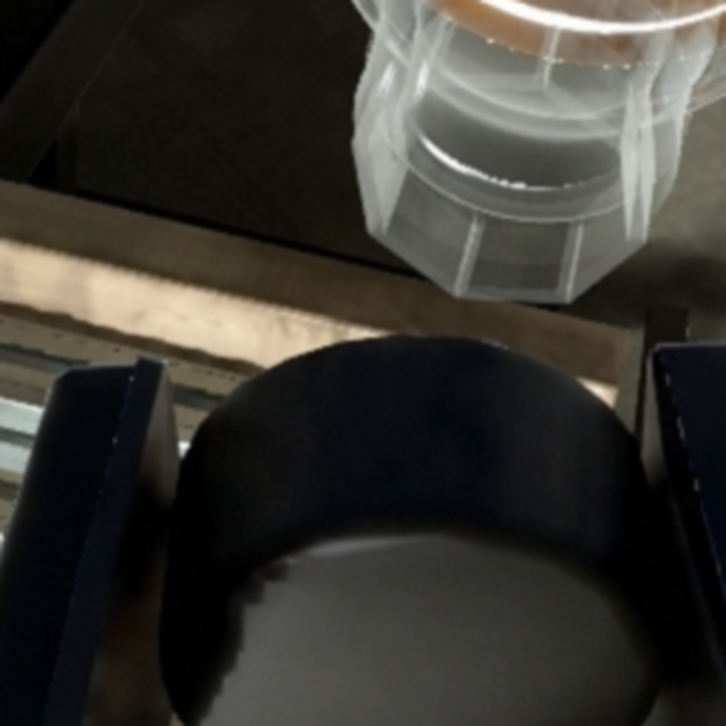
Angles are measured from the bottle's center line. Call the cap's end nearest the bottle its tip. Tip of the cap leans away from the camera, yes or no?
Yes
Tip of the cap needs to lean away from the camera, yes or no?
No
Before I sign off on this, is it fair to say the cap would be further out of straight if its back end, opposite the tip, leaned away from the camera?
No
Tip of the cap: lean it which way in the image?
Right
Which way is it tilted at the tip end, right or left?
left
